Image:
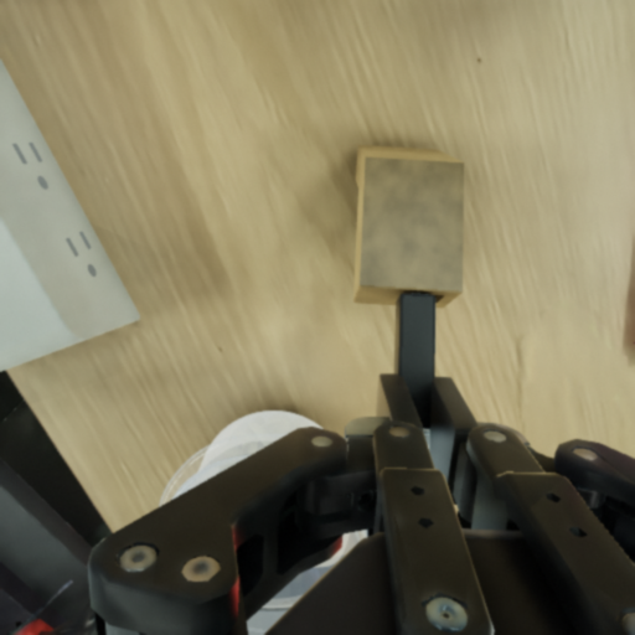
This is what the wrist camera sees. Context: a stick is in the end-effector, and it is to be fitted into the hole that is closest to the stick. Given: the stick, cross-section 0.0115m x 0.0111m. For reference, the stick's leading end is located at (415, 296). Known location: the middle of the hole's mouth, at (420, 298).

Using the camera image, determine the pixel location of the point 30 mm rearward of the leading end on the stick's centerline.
(413, 389)

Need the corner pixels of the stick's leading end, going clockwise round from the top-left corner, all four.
(400, 292), (436, 293), (429, 300), (395, 299)

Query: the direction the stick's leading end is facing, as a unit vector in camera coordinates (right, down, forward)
[0.05, -0.98, 0.18]

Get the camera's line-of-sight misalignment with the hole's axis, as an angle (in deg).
77.4°

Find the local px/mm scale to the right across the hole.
3.0

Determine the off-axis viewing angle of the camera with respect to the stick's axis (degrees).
77.3°

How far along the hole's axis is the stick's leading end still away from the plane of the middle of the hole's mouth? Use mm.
1.1 mm

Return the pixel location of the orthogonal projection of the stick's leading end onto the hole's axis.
(420, 301)

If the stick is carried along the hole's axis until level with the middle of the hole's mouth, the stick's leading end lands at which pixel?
(415, 293)

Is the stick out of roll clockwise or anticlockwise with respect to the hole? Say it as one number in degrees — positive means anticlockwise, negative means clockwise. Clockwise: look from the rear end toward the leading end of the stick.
+1.1

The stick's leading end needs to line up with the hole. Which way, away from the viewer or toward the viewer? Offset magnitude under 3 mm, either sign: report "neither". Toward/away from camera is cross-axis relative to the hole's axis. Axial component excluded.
away
